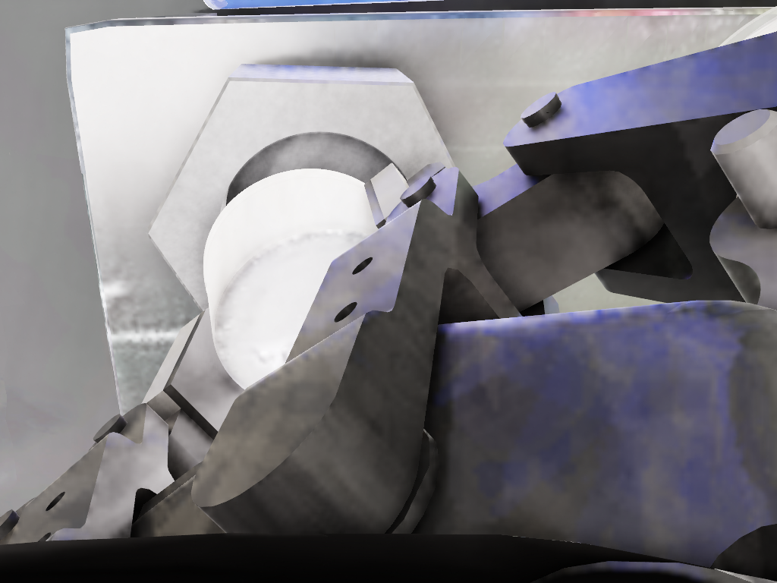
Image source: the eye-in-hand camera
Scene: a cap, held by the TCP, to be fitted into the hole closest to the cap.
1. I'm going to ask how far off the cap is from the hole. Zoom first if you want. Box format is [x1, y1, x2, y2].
[90, 0, 500, 410]
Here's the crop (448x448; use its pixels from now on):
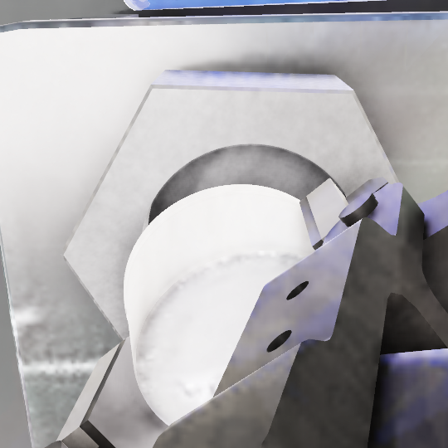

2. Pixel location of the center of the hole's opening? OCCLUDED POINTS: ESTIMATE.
(252, 256)

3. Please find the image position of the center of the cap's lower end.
(236, 287)

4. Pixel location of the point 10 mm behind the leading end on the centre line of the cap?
(244, 315)

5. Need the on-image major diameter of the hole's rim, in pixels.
222

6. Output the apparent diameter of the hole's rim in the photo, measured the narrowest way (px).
212

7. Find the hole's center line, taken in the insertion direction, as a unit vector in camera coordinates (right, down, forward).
[-0.10, -0.37, 0.92]

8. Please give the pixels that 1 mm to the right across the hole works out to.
5.3

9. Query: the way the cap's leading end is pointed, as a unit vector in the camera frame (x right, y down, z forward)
[-0.23, -0.52, 0.82]

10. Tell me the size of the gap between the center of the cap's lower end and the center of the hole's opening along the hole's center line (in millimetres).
5.0

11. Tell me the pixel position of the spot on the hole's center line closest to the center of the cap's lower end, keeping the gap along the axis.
(253, 264)

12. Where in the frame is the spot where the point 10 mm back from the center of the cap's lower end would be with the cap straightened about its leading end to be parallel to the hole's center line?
(236, 306)

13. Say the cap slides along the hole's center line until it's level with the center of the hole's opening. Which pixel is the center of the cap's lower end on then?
(236, 278)

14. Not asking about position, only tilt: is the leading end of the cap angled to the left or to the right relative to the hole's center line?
left

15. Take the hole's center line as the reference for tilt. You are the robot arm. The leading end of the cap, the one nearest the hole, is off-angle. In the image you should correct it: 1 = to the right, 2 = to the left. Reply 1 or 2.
1

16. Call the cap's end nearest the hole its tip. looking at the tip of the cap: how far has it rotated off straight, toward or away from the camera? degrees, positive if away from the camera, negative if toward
-10°

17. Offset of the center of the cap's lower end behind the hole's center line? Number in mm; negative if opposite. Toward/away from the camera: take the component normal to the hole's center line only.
4.4

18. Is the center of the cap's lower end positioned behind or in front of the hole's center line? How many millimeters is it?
4.4 mm behind
